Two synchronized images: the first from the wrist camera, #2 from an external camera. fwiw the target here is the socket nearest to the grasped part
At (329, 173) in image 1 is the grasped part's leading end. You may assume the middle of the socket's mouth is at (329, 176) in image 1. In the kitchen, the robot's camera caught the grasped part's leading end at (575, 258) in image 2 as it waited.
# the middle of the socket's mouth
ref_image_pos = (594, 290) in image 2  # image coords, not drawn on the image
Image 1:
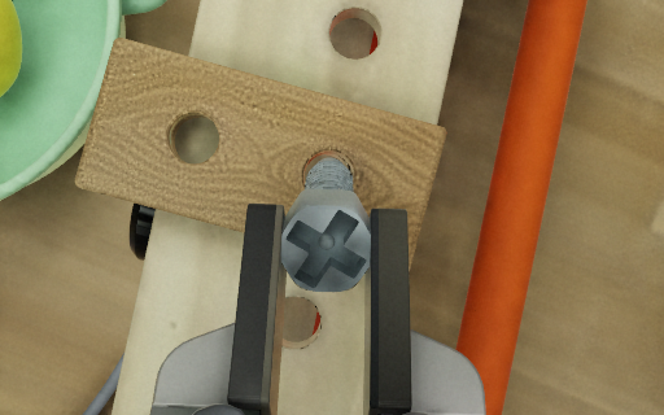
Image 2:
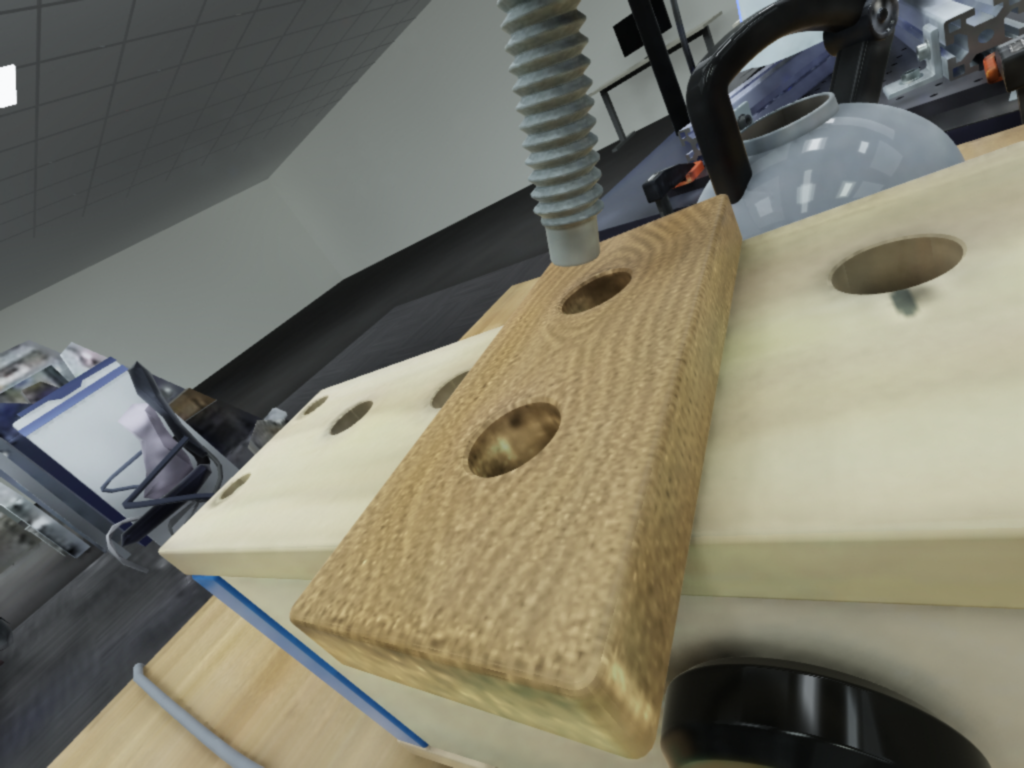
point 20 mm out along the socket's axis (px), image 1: (330, 171)
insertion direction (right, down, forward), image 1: [-0.02, 0.01, 1.00]
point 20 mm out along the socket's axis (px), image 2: (540, 183)
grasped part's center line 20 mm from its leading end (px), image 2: (557, 128)
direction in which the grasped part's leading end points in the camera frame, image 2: [0.20, 0.81, 0.54]
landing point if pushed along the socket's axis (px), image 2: (592, 291)
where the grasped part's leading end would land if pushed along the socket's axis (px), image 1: (329, 174)
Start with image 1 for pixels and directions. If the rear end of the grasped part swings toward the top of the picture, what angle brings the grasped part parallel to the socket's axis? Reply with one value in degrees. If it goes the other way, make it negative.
19
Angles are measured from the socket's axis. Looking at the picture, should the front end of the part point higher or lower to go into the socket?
lower
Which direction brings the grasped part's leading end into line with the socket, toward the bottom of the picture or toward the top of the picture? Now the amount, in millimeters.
0 mm
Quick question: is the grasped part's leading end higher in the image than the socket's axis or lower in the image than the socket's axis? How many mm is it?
0 mm
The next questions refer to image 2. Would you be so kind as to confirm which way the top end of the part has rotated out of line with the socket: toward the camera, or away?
Toward
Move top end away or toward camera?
away
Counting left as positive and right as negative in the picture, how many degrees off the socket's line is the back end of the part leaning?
-18°
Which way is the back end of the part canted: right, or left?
It's canted right.
